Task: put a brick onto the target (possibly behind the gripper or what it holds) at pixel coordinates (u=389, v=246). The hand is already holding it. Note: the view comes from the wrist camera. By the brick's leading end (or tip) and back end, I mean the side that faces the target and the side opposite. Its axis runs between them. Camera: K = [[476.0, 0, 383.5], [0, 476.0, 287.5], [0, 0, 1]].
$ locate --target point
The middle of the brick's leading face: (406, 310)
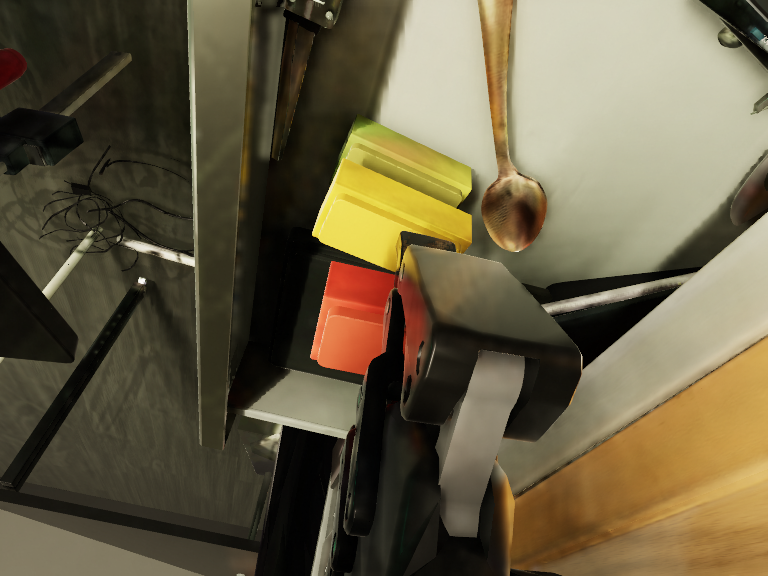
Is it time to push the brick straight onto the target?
Not yet. Tilt the brick's back end 3 deg left and 7 deg away from the camera, pivoting on its leading end. Turn it 11 deg clockwise, as seen from its back end. Move the brick 10.5 mm left and 1.5 mm away from the camera. Then slide it straight on.
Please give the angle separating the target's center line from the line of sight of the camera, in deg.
43 deg
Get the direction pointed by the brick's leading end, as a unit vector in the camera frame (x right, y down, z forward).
[0.05, -0.66, 0.75]
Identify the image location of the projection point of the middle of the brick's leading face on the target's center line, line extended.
(379, 309)
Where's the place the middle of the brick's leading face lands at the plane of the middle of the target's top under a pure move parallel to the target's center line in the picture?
(413, 247)
